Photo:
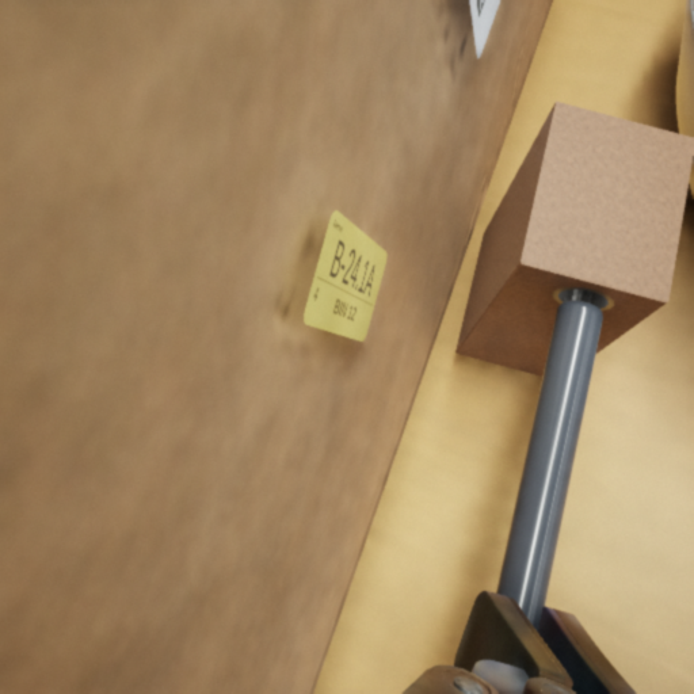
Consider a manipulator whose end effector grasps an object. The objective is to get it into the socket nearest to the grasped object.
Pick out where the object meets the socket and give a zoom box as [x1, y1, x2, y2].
[470, 270, 680, 480]
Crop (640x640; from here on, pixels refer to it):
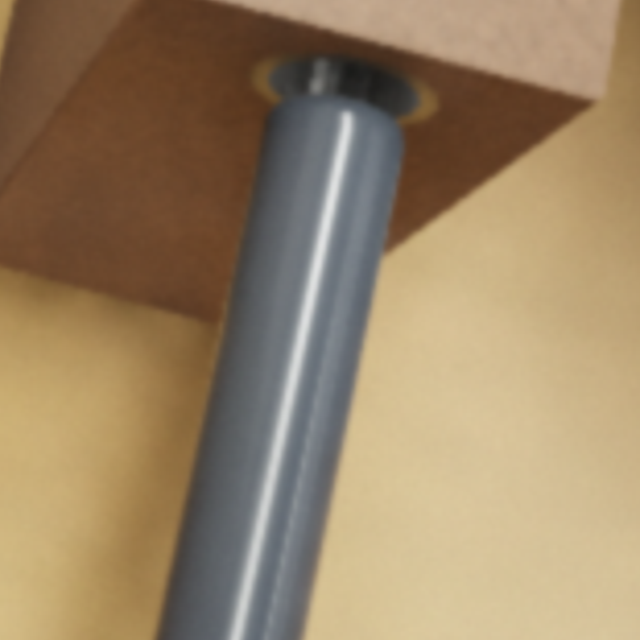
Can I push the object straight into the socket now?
Yes. It's lined up and straight, so slide it straight in.
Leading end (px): (338, 112)
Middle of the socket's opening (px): (343, 90)
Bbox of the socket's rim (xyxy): [267, 60, 420, 120]
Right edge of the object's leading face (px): (407, 124)
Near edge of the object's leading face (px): (342, 89)
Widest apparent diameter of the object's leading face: 138 px
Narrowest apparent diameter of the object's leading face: 45 px
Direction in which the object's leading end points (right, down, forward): [0.26, -0.94, 0.23]
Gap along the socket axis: 1.9 mm
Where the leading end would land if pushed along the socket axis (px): (342, 90)
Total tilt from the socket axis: 2°
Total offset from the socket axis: 0.1 mm
